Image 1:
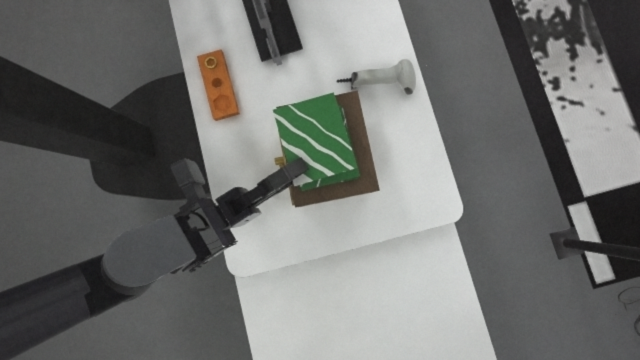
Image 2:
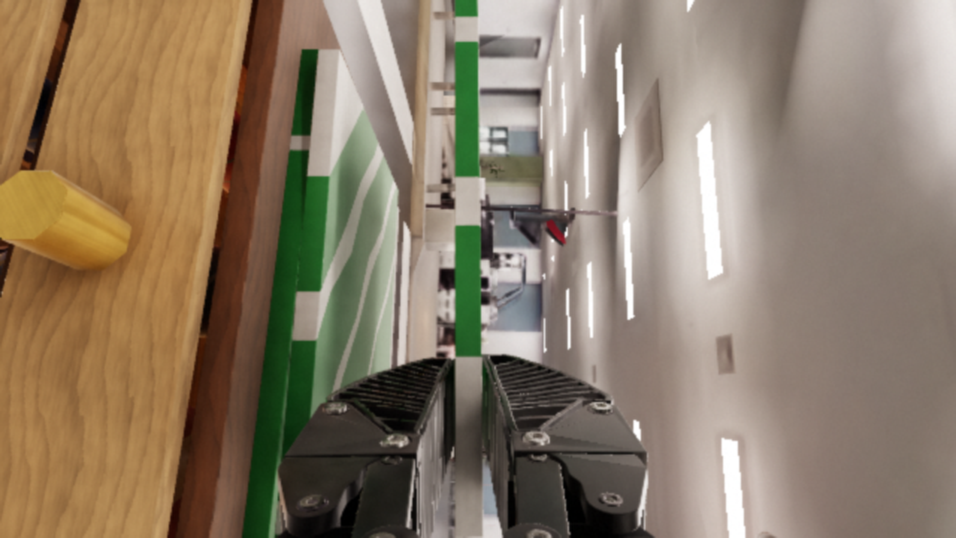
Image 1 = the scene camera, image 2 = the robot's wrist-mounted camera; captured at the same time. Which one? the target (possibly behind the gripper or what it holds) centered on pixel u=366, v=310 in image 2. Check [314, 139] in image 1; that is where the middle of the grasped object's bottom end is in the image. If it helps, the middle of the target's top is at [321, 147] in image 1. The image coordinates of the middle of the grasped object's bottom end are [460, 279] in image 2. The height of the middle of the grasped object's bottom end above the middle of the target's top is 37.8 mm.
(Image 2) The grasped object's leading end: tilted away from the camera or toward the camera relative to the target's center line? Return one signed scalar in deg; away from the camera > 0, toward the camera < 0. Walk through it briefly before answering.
If it were straight, the grasped object would be seen about 87° from end-on
It's seen about 88° from end-on
Its back end leans 88 - 87 = 1° away from the camera, so its leading end points toward the camera
Answer: -1

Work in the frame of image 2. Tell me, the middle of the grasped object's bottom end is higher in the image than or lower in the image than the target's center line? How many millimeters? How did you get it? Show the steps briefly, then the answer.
Leading end at [460, 279], target at [366, 310]
Gap along the axis ≈ 37.8 mm
Pushed straight on, it lands at [361, 278]
Its miss has a component of 31.6 px up in the image
Scale that way ≈ 2.58 px/mm
Offset = 31.6 / 2.58 = 12.2 mm
Answer: higher, 12.2 mm

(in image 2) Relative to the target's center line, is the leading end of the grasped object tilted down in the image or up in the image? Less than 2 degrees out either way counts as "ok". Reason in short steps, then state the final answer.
Leading end at [460, 279]
10 mm back along its center line: [487, 279]
If it were straight, that would be at [487, 279]
The difference has a component of 0.4 px up in the image
At about 2.63 px/mm, that's 0.4 / 2.63 = 0.2 mm
Its back end leans asin(0.2 / 10) = 1° that way, so its leading end points down in the image
Answer: ok

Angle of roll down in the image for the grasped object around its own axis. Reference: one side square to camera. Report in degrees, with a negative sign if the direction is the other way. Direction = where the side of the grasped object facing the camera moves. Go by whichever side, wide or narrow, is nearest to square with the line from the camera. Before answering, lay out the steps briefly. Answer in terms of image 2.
Across its leading end, its midline runs from [460, 98] to [461, 488]
Square to the camera, that would run from [459, 83] to [462, 478]
So it's rolled about 10° up in the image
Answer: -10

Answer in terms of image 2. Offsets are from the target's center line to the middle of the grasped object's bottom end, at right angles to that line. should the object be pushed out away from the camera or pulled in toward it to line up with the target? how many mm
pushed out away from the camera, 8.5 mm

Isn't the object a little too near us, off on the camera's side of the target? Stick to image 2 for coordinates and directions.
Yes

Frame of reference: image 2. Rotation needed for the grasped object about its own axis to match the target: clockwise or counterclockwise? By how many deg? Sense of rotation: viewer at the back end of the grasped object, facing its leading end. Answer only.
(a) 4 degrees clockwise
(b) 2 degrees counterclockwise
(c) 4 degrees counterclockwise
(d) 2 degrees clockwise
d
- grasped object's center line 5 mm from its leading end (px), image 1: [314, 138]
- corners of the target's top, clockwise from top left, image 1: [283, 119], [341, 105], [360, 176], [301, 191]
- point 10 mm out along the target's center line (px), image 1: [321, 146]
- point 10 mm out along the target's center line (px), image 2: [391, 310]
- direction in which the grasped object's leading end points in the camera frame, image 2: [-1.00, 0.01, 0.00]
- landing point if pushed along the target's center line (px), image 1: [315, 143]

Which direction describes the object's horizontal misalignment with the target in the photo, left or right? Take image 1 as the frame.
Left

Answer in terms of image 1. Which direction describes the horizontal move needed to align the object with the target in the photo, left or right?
Right

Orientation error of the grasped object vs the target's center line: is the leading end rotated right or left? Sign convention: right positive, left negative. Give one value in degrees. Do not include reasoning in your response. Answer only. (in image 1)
-1

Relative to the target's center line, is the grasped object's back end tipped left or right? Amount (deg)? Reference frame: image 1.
right, 1 degree
